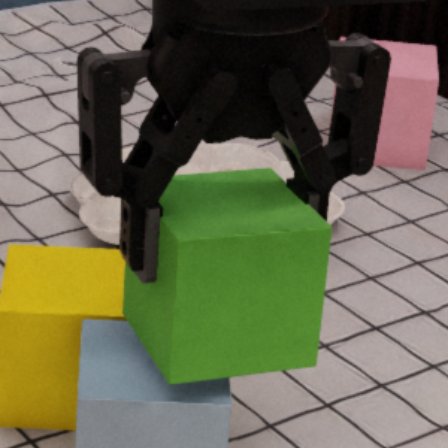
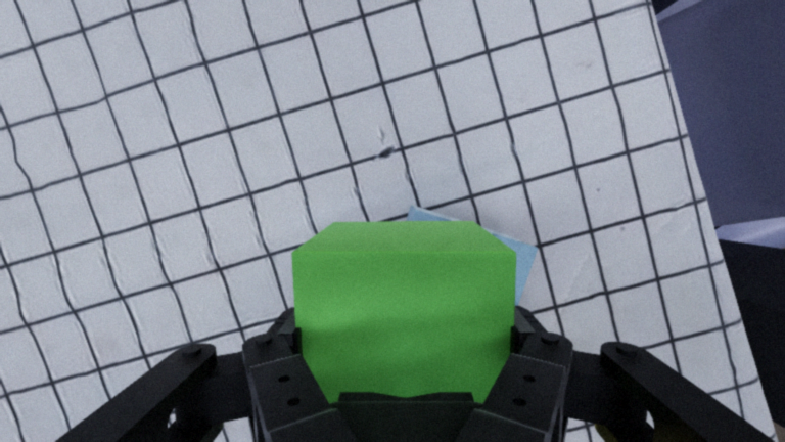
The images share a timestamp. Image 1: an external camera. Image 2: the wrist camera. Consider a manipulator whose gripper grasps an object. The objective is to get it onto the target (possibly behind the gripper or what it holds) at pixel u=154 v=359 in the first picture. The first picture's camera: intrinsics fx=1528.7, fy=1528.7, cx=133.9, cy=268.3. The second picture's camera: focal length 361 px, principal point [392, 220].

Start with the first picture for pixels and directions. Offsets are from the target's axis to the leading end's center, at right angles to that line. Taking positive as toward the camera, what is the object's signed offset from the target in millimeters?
-7.3 mm
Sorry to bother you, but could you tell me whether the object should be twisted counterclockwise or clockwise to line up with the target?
Clockwise
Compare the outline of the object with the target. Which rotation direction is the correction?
Clockwise
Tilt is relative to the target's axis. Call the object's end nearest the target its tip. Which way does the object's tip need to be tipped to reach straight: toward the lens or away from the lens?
Away from the lens, by 3°.
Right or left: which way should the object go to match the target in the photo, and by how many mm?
Left, 28.5 mm
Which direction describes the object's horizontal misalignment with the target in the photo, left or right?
Right
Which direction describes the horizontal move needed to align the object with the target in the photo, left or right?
Left
